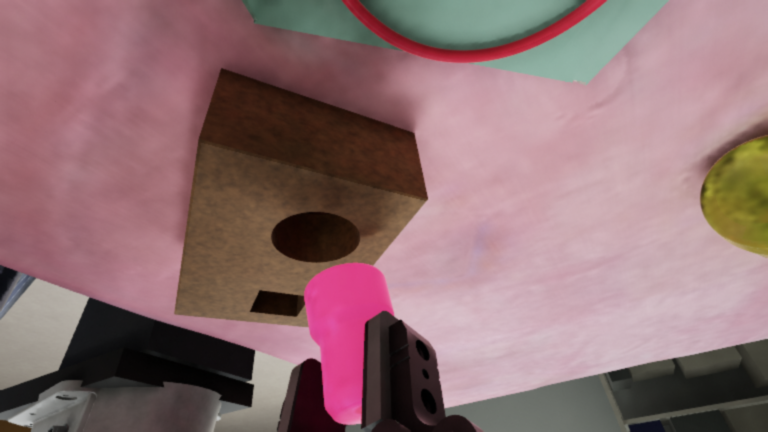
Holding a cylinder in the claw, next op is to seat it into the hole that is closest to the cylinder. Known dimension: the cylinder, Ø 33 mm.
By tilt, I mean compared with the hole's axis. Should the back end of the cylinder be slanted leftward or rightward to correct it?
It should be slanted leftward.
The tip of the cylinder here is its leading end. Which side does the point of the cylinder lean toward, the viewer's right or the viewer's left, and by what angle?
The viewer's left, 8°
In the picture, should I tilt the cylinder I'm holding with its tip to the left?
No
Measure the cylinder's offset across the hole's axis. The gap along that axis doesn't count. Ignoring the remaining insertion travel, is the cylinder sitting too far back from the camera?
No.
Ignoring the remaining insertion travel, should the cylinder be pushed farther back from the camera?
Yes.
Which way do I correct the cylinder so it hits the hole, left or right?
left
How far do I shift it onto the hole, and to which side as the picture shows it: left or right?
12 mm to the left
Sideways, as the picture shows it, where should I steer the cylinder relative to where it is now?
Further left
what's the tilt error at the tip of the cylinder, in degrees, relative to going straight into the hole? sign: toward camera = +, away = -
-5°
